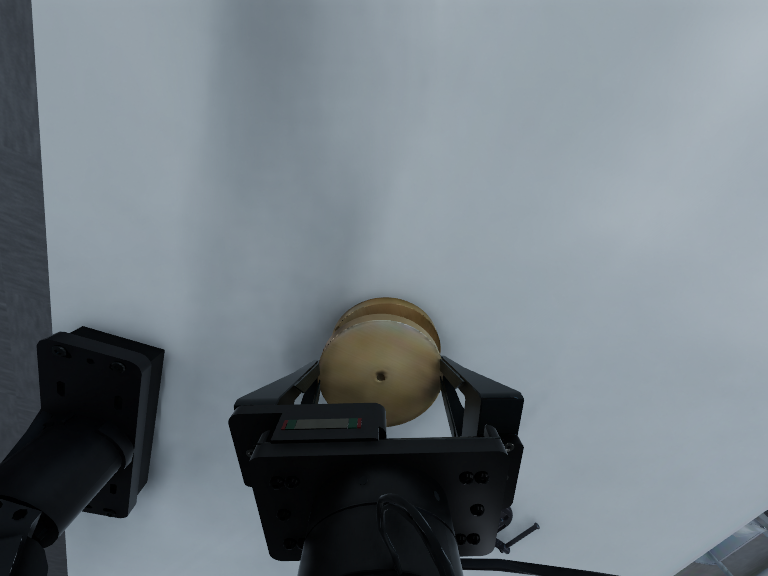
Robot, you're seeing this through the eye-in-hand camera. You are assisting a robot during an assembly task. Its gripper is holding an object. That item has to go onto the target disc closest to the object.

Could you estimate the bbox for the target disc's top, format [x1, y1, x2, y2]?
[329, 303, 441, 396]
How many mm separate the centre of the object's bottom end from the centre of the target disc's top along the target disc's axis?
18.2 mm
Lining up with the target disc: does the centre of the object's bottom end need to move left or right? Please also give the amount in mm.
Right, 3.9 mm
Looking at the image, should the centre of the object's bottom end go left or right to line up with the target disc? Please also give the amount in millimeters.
Right, 3.9 mm
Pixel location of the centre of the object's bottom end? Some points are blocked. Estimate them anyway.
(380, 368)
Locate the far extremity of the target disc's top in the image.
(386, 397)
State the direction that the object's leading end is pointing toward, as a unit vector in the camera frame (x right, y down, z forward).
[-0.02, -0.32, 0.95]
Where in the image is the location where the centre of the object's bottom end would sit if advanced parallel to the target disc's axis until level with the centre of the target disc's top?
(380, 354)
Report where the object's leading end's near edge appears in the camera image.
(379, 313)
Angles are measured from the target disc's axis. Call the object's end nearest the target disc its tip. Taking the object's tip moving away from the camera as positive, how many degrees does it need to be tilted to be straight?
-4°
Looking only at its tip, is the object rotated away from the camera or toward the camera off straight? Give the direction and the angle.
Away from the camera, 4°
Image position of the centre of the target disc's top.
(385, 353)
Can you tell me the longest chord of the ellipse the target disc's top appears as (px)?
112 px
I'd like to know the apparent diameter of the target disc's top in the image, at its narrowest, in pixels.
93 px
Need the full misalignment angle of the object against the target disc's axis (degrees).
4 degrees
